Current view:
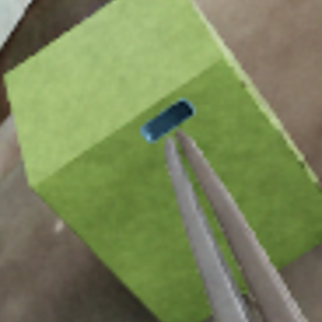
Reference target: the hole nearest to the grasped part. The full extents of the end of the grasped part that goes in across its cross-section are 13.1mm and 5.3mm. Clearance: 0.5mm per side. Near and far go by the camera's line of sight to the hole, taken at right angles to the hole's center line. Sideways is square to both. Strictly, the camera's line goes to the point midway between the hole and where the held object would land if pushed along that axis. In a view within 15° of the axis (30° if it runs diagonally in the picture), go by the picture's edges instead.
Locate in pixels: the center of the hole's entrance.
(167, 120)
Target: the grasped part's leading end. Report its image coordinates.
(173, 137)
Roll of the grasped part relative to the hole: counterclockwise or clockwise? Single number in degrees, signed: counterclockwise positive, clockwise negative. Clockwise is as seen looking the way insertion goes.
1.7
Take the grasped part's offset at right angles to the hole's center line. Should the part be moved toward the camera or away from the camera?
away from the camera
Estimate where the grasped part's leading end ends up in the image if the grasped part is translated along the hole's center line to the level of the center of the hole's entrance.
(163, 115)
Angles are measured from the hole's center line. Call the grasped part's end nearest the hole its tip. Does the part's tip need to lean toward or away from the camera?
It needs to lean away from the camera.
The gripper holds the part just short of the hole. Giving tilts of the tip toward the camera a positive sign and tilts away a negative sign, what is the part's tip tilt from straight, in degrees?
+4.5°
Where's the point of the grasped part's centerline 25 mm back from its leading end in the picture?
(207, 210)
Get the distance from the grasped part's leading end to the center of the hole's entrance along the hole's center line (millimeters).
9
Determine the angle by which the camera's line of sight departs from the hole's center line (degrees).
40.3
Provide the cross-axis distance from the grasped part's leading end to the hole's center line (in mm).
2
